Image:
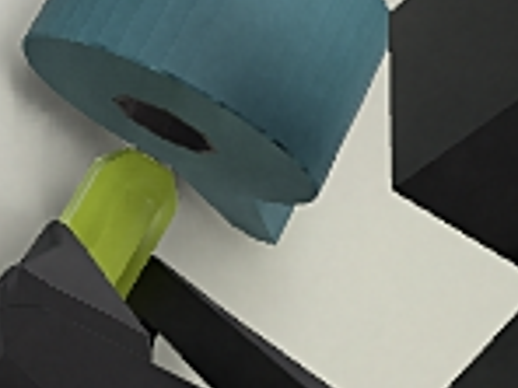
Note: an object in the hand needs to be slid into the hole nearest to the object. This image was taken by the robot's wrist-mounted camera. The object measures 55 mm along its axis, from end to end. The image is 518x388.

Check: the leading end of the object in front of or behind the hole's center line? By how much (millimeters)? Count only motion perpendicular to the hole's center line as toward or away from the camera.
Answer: Can't tell exactly from this view: probably between 1.0 mm behind and 14.0 mm behind. A closer look or another angle would help.
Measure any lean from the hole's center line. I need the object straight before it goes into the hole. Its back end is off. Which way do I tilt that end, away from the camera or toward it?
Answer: Toward the camera.
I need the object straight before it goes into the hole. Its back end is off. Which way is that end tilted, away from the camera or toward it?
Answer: Away from the camera.
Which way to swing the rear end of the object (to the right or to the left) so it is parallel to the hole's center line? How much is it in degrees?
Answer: 2 degrees right
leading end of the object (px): [150, 159]
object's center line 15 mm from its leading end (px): [112, 223]
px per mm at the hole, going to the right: 5.0
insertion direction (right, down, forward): [0.47, -0.85, 0.26]
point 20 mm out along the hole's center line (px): [117, 214]
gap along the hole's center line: 6.6 mm
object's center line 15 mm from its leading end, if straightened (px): [115, 225]
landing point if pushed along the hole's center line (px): [165, 130]
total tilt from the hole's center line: 14 degrees
